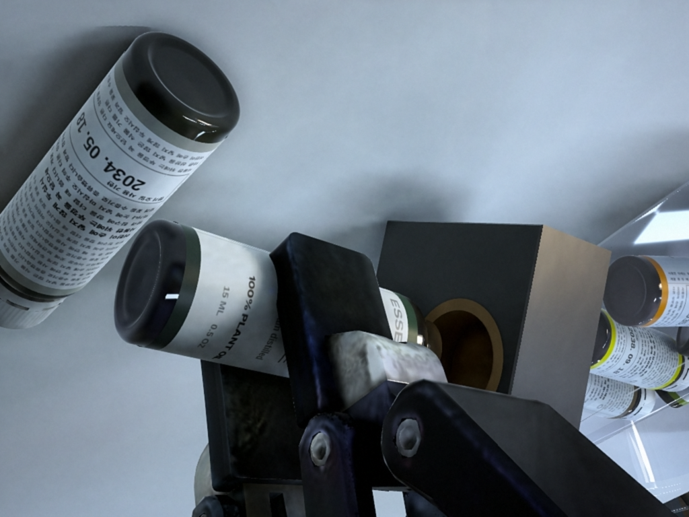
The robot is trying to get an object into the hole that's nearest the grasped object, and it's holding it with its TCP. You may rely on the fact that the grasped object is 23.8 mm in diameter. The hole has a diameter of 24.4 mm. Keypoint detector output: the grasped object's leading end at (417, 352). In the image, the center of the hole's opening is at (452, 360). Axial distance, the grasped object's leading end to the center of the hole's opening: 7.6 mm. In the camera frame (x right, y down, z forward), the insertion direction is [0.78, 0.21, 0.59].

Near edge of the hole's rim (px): (492, 368)
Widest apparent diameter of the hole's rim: 103 px
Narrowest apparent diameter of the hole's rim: 75 px
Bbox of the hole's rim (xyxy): [416, 310, 493, 412]
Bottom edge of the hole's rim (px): (444, 412)
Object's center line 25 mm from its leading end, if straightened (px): (334, 336)
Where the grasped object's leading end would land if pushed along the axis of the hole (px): (440, 356)

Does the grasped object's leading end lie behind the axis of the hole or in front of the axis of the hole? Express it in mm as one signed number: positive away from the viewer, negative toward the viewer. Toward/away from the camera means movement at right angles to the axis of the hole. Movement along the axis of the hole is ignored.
4

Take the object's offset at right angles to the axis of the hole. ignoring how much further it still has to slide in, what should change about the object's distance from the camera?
make it closer

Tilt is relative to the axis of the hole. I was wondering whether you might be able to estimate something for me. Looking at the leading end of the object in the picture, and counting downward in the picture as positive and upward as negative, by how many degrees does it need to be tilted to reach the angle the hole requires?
-3°

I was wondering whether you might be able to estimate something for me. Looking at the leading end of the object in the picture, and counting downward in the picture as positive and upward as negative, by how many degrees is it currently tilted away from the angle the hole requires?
+3°

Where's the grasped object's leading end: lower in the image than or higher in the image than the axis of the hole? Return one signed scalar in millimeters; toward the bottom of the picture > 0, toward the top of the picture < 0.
0

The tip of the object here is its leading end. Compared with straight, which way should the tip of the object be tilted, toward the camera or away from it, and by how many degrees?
Away from the camera, 2°

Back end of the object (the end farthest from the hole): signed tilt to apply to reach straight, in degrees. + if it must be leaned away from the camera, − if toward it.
-2°
